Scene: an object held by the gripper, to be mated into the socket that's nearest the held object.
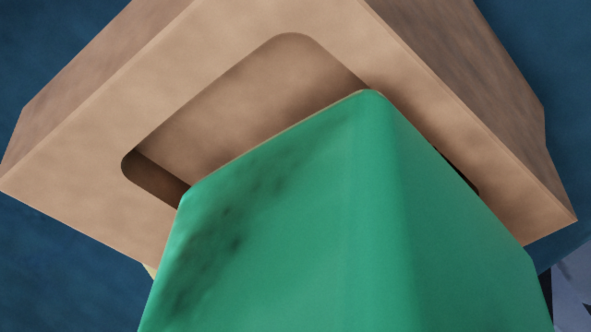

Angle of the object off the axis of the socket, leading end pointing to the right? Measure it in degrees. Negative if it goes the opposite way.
5.4
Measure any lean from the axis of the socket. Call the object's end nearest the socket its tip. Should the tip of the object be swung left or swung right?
It should be swung left.
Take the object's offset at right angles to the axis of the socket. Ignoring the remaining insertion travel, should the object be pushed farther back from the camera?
No.
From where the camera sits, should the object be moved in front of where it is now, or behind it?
in front
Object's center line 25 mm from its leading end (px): (362, 303)
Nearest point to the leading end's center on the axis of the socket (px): (307, 203)
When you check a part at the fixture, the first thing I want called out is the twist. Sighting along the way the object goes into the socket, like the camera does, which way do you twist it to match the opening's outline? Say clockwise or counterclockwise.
counterclockwise
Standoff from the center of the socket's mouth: 6.4 mm
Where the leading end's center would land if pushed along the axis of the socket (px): (358, 198)
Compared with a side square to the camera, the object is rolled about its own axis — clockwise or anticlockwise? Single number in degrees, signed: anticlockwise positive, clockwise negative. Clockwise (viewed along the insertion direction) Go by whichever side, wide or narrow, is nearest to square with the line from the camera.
34.9
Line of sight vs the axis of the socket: 47.8°
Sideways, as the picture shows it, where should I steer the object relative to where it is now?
Further left
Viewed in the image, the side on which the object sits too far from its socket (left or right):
Right
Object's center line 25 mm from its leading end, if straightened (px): (372, 303)
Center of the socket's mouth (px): (306, 184)
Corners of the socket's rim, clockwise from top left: (105, 168), (292, 16), (492, 198), (315, 291)
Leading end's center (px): (361, 217)
